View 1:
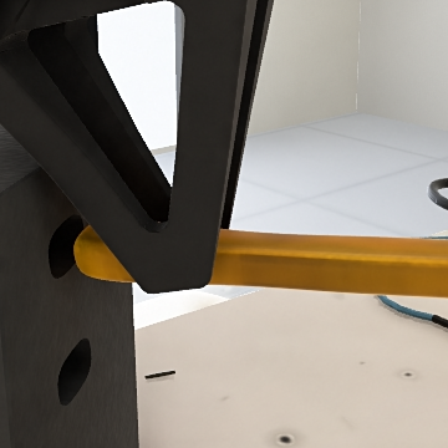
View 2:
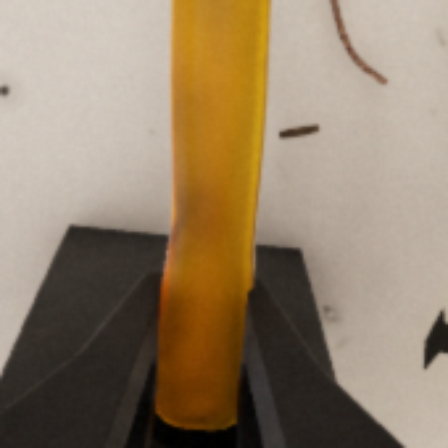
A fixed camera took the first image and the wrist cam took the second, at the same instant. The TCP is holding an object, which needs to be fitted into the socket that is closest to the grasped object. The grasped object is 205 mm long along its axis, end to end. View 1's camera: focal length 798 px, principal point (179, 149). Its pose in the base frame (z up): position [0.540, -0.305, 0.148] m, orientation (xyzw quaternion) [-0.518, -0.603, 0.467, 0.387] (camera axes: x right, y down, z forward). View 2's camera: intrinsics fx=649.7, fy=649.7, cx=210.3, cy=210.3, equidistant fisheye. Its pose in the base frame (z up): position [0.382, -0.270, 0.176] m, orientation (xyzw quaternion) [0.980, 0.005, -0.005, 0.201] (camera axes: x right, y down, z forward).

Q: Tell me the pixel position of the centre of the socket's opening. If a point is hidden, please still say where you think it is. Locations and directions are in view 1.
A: (67, 245)

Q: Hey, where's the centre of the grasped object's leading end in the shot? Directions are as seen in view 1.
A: (79, 246)

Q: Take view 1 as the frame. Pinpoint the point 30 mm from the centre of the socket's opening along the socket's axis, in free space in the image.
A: (196, 257)

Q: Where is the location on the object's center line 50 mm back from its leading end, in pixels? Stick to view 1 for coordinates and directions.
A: (304, 261)

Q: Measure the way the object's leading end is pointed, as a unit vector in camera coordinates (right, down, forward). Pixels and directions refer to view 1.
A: [-0.98, -0.04, 0.21]

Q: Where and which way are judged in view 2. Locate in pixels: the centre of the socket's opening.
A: (199, 431)

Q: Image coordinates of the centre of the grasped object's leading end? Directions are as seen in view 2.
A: (198, 420)

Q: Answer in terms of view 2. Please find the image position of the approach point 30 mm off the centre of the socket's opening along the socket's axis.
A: (217, 303)

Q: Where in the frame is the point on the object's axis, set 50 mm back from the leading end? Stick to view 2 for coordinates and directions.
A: (213, 179)

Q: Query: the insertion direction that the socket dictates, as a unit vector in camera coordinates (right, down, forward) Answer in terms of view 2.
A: [-0.11, 0.91, 0.39]

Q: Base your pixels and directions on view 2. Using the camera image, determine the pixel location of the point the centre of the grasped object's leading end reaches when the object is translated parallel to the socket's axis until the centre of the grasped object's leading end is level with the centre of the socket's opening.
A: (196, 430)

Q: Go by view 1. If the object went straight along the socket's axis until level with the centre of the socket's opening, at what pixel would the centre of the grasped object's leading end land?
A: (68, 245)

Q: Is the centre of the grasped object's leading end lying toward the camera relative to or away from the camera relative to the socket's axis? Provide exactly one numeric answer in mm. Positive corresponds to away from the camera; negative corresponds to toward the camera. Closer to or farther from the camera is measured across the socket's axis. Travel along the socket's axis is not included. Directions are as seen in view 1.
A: 1

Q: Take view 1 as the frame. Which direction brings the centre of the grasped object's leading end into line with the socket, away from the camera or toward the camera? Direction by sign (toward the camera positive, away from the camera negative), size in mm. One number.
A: 1

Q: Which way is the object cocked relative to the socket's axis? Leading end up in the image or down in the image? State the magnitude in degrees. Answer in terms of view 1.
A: Down, 1°

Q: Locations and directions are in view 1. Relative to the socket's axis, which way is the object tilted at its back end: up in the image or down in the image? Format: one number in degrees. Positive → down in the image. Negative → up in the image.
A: -1

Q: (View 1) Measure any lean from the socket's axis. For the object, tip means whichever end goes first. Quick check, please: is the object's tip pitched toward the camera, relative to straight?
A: Yes

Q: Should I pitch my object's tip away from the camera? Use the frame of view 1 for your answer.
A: Yes.
